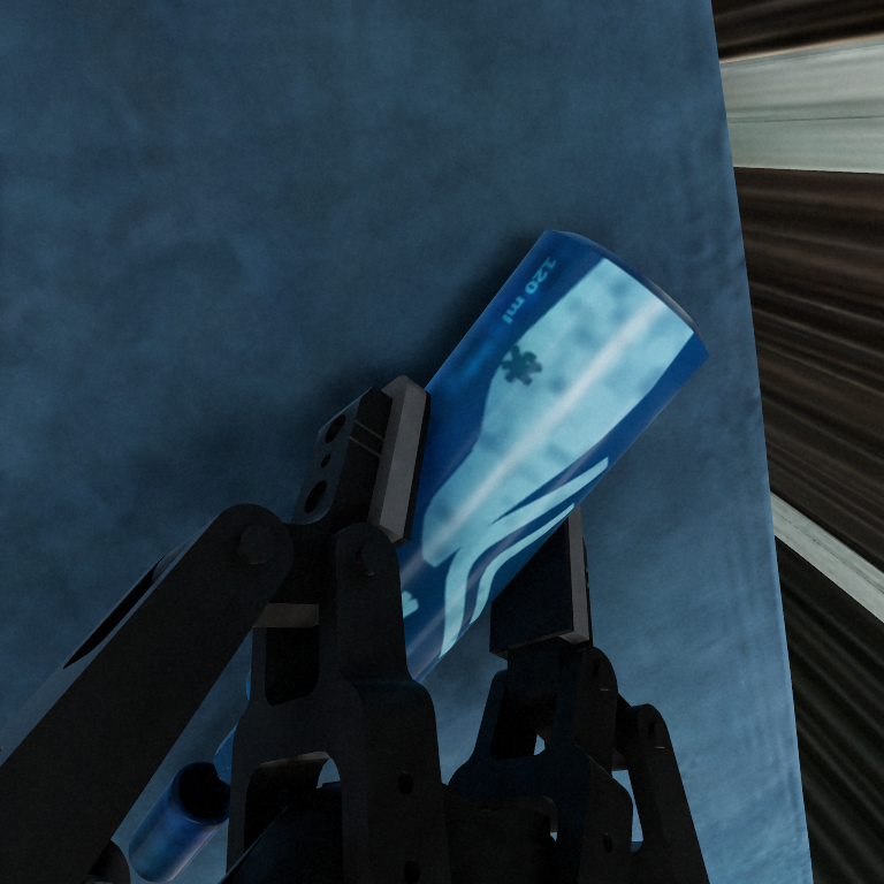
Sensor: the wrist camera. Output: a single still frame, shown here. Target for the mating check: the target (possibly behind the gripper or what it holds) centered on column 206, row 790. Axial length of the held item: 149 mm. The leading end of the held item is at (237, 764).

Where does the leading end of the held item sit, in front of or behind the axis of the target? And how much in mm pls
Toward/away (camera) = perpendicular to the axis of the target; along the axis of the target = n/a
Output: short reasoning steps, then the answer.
Leading end at (237, 764), target at (206, 790)
Gap along the axis ≈ 14.0 mm
Pushed straight in, it lands at (208, 800)
Its miss has a component of 6.4 px toward the viewer
Scale that way ≈ 3.4 px/mm
Offset = 6.4 / 3.4 = 1.9 mm
=> in front, 1.9 mm
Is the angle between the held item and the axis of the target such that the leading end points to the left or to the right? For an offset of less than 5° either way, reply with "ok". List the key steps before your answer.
Leading end at (237, 764)
50 mm back along its center line: (351, 626)
If it were straight, that would be at (348, 625)
The difference has a component of 3.2 px to the right
At about 4.21 px/mm, that's 3.2 / 4.21 = 0.8 mm
Its rear end leans asin(0.8 / 50) = 1° that way, so its leading end points to the left
=> ok
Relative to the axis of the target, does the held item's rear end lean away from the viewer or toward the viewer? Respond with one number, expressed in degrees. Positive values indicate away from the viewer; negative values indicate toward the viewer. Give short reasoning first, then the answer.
If it were straight, the held item would be seen about 46° from end-on
It's seen about 46° from end-on
Its rear end leans 46 - 46 = 0°
=> 0
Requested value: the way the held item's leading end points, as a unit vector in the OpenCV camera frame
[-0.61, 0.77, 0.20]
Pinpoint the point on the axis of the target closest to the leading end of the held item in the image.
(234, 754)
